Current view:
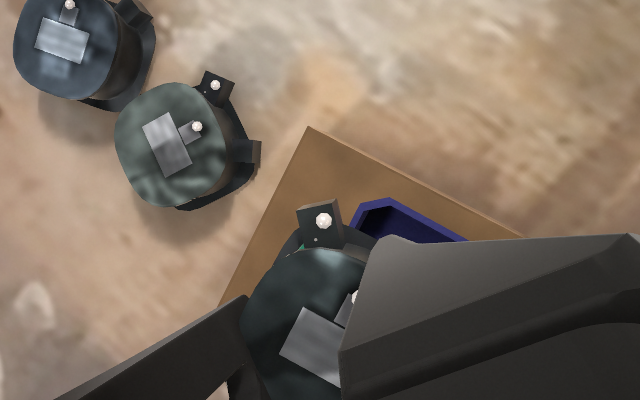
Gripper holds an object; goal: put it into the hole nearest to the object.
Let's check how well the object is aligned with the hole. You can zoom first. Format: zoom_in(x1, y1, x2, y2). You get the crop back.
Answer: zoom_in(190, 20, 570, 400)
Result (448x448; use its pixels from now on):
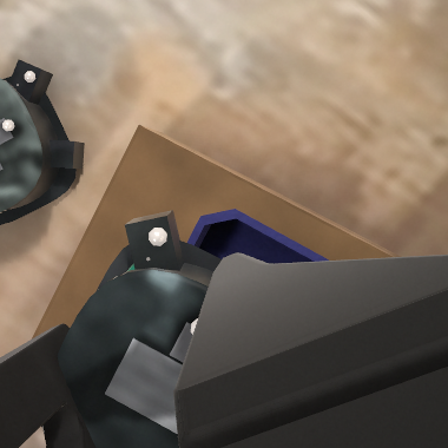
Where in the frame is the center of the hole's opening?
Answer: [247, 323]
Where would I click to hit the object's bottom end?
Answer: [189, 340]
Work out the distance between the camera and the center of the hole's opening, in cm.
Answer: 15.9 cm
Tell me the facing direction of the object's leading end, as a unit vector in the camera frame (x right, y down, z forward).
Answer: [0.15, -0.11, 0.98]
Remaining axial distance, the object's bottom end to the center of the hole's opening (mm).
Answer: Can't tell exactly from nearly end-on: roughly 27 to 44 mm. A look from the side would help.
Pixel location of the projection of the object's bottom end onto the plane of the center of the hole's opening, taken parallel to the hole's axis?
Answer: [215, 304]
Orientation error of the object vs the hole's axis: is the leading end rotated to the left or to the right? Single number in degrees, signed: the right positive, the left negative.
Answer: -4
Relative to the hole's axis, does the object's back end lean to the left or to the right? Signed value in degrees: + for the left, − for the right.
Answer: -4
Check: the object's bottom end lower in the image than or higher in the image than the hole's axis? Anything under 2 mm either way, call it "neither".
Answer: Higher
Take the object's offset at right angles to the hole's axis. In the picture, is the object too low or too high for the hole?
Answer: It's too high in the picture.
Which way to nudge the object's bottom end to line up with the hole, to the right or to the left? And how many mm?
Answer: 7.1 mm right
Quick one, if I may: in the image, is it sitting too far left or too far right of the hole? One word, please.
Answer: left
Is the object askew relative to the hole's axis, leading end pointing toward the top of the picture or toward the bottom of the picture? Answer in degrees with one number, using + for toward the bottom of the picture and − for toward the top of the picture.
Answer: -4
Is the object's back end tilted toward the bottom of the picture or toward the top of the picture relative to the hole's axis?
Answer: Down
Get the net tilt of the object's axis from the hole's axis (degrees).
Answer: 5
